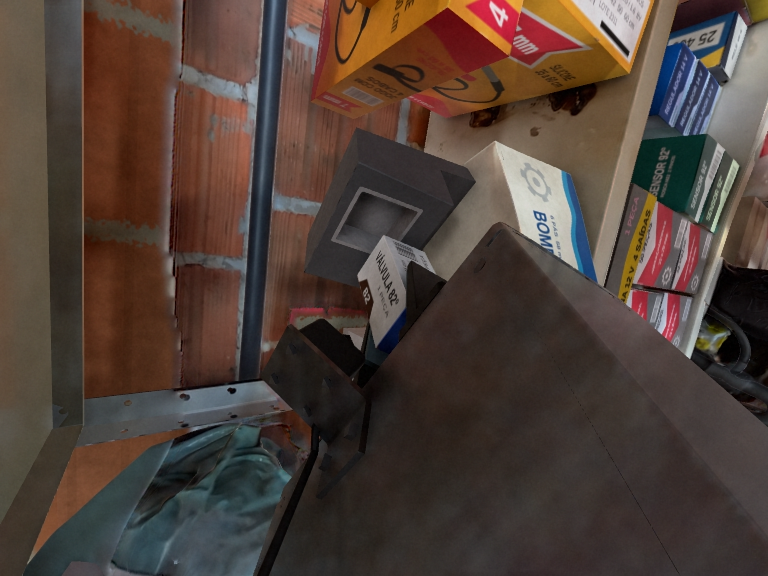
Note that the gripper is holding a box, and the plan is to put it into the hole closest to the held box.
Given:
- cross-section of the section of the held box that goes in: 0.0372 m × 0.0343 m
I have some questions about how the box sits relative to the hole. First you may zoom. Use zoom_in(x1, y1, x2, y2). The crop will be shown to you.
zoom_in(250, 150, 480, 380)
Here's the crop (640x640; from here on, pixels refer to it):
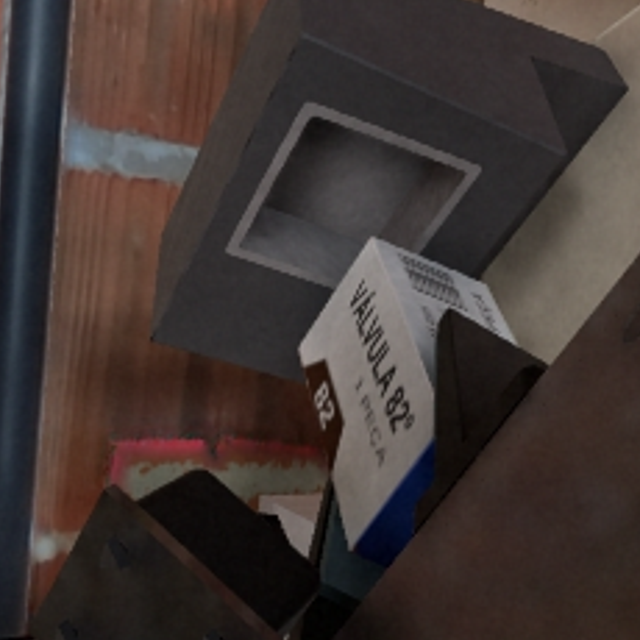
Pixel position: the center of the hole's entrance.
(350, 211)
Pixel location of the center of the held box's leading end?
(392, 316)
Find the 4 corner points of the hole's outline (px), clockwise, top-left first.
(312, 108), (467, 173), (379, 295), (238, 247)
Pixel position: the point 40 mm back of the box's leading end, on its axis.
(428, 415)
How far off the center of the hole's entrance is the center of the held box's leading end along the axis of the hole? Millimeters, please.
8 mm
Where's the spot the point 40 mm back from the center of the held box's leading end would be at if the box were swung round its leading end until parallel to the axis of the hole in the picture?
(409, 444)
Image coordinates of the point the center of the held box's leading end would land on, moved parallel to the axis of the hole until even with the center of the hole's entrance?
(389, 294)
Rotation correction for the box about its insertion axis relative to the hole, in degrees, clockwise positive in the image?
-5
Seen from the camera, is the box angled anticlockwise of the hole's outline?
No
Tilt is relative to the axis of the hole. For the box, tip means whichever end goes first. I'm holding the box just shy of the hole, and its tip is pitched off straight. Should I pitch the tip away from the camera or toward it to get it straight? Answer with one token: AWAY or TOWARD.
TOWARD
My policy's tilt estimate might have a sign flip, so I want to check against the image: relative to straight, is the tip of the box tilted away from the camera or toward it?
The tip is tilted away from the camera.
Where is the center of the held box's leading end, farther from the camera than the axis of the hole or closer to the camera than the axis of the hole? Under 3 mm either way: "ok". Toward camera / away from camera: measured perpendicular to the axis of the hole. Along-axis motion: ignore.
Farther
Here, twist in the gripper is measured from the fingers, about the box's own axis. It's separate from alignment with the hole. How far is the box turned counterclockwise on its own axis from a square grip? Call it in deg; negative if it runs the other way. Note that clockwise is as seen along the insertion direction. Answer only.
-1
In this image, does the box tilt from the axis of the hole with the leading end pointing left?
Yes
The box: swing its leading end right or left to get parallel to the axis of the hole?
Right
